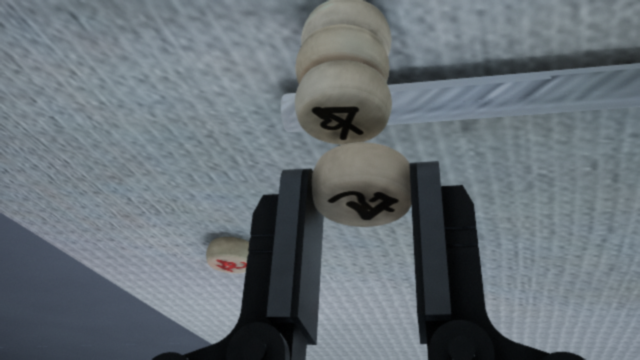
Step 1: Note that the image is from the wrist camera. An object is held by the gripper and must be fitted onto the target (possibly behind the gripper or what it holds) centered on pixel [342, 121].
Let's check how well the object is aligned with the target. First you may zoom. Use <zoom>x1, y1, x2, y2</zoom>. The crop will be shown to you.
<zoom>280, 50, 490, 260</zoom>
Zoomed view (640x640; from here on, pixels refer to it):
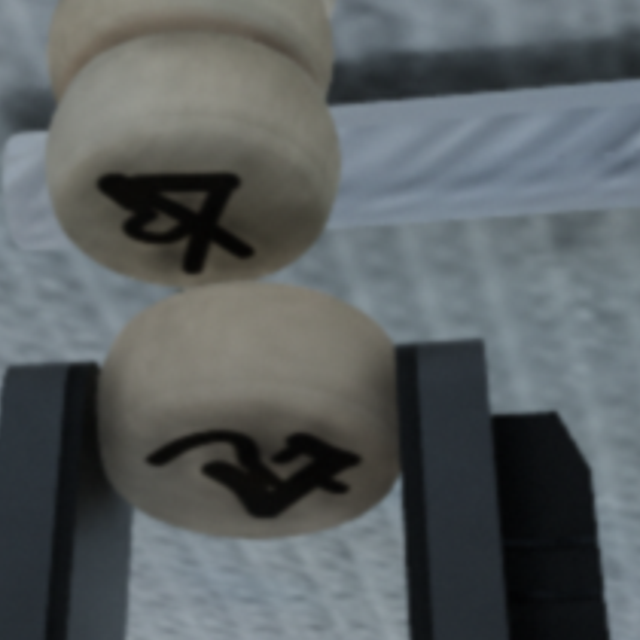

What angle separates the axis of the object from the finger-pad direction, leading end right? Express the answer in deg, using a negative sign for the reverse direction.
0

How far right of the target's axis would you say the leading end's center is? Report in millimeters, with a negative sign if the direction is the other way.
5.7

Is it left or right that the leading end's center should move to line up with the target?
left

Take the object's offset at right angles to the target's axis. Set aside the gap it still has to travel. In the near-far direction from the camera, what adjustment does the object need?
Move it nearer the camera.

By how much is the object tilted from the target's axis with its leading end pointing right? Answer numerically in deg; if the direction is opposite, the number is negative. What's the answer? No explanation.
0

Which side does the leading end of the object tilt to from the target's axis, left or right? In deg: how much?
0°

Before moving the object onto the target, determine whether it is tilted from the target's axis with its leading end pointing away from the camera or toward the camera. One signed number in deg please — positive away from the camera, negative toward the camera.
1

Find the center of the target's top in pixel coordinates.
[189, 218]

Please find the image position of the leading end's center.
[253, 357]

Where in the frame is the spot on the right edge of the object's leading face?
[399, 362]

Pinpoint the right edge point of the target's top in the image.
[329, 223]

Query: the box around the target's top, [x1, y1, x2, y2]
[52, 129, 328, 295]

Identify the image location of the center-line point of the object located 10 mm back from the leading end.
[250, 463]

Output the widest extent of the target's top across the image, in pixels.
277 px

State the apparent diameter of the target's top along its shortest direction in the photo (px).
165 px

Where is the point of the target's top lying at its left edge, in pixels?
[50, 213]

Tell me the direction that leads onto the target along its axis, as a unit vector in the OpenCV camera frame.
[0.06, -0.86, 0.51]

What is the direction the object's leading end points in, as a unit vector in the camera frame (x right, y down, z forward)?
[0.05, -0.85, 0.53]

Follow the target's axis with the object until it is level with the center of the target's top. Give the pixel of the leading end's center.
[256, 231]

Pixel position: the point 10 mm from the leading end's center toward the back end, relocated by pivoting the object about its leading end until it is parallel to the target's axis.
[249, 464]

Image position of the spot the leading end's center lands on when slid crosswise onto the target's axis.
[182, 343]

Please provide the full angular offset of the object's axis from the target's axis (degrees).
1°
